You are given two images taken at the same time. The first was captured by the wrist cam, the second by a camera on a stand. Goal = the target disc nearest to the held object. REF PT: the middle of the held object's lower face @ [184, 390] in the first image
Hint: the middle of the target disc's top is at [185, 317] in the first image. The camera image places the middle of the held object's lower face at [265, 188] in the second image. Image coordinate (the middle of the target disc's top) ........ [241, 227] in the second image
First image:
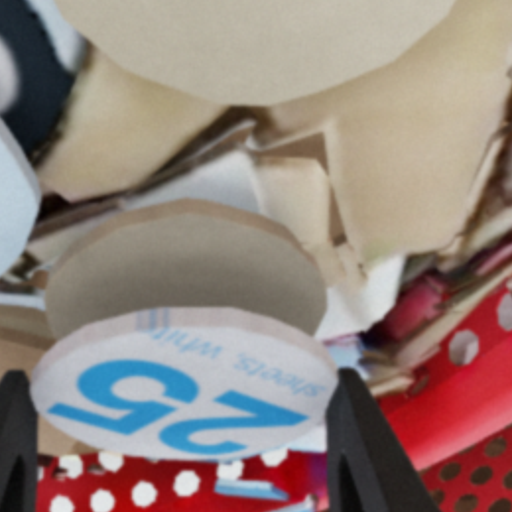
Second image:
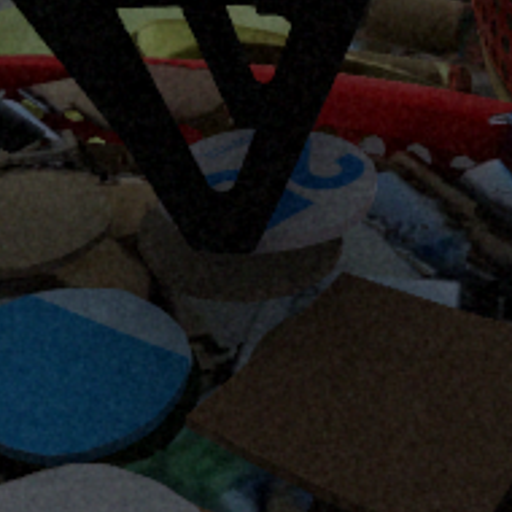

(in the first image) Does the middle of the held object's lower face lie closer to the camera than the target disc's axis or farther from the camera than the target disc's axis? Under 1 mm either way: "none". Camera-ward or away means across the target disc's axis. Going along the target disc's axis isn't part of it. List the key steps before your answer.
The first image: leading end at [184, 390], target disc at [185, 317]
The second image: leading end at [265, 188], target disc at [241, 227]
Let g be the gap along the axis, d the offset away from the first image's camera, and s the offset to the right in the first image
s ≈ -0.3 mm
In the first image it looks 14.2 mm out along the axis: 0.82 g + 0.58 d = 14.2
In the second image it looks 6.6 mm across the axis (right is positive): 0.98 d + 0.2 s = 6.6
Solving: g = 12.5 mm, d = 6.8 mm
Final answer: Farther
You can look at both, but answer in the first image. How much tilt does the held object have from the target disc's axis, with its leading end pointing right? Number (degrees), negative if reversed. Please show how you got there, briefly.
Leading end at [184, 390]
10 mm back along its center line: [184, 438]
If it were straight, that would be at [184, 438]
The difference has a component of 0.1 px right
At about 5.36 px/mm, that's 0.1 / 5.36 = 0.0 mm
Its rear end leans asin(0.0 / 10) = 0° that way
Final answer: 0
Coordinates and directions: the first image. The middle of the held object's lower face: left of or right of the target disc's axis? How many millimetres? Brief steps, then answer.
Leading end at [184, 390], target disc at [185, 317]
Gap along the axis ≈ 12.6 mm
Pushed straight on, it lands at [183, 336]
Its miss has a component of 1.4 px left
Scale that way ≈ 4.98 px/mm
Offset = 1.4 / 4.98 = 0.3 mm
Final answer: 0.3 mm left
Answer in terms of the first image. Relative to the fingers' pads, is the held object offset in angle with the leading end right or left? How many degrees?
0°
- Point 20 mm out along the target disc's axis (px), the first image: [185, 409]
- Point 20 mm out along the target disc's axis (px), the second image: [239, 162]
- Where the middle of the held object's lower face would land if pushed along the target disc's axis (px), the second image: [266, 229]
